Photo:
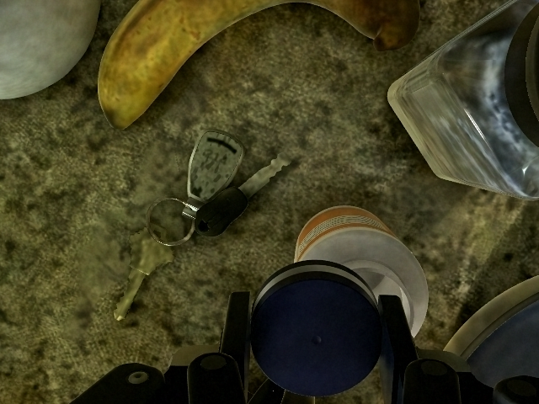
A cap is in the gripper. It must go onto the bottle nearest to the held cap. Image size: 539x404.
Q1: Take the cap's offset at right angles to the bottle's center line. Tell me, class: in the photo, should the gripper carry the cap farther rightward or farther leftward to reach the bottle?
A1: It should carry it farther rightward.
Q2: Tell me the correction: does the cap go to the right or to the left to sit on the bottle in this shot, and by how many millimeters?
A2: To the right, 16.1 millimeters
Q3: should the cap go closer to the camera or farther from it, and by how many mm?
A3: farther from the camera, 4.4 mm
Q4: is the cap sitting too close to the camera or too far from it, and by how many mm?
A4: too close to the camera, 4.4 mm
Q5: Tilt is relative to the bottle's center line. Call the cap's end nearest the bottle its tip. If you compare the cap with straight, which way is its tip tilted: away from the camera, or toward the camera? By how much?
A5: Toward the camera, 10 degrees
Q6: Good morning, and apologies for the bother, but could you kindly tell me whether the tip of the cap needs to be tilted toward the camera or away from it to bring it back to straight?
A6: Away
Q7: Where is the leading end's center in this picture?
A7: (314, 318)
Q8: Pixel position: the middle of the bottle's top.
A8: (365, 314)
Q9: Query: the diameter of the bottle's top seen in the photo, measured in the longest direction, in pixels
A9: 98
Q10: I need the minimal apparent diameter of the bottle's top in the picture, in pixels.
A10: 93
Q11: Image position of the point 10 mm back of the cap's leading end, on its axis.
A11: (316, 334)
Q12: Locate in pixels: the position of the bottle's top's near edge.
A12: (356, 267)
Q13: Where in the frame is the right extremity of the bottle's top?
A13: (414, 306)
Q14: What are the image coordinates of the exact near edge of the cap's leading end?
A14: (302, 260)
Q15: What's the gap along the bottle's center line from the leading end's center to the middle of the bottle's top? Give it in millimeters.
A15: 8.1 mm
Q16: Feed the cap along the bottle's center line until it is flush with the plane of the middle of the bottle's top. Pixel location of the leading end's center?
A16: (314, 310)
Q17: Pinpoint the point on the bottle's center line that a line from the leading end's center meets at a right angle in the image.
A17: (368, 322)
